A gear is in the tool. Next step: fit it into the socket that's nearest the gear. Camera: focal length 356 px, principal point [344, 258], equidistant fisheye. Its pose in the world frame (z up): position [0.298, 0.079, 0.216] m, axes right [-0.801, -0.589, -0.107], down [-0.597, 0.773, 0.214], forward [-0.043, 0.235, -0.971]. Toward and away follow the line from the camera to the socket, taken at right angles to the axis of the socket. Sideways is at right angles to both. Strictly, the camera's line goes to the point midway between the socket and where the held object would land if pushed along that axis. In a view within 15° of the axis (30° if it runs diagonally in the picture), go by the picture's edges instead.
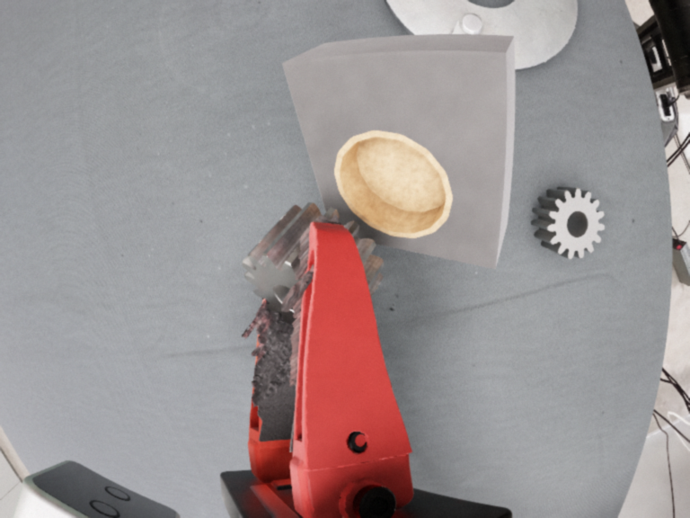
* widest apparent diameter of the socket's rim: 114 px
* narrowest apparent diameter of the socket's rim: 85 px
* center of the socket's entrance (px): [390, 188]
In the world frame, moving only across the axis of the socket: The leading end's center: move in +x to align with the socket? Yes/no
no
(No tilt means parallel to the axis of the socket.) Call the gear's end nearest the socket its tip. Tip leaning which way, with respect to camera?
Toward the camera.
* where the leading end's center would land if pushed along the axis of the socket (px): [366, 202]
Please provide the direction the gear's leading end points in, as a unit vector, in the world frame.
[-0.01, -0.69, -0.73]
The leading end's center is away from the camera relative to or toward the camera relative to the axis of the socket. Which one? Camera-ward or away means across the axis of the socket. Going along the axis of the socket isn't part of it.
away
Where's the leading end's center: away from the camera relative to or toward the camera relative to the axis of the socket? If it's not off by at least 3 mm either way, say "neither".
away
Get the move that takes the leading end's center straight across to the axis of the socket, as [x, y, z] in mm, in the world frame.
[-4.1, -10.5, 9.3]
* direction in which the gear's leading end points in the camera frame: [0.49, -0.68, 0.54]
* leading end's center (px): [331, 249]
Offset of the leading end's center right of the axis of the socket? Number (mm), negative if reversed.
-4
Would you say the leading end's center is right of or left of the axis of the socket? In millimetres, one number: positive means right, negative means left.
-4
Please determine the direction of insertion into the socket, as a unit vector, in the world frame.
[0.00, -0.66, -0.75]
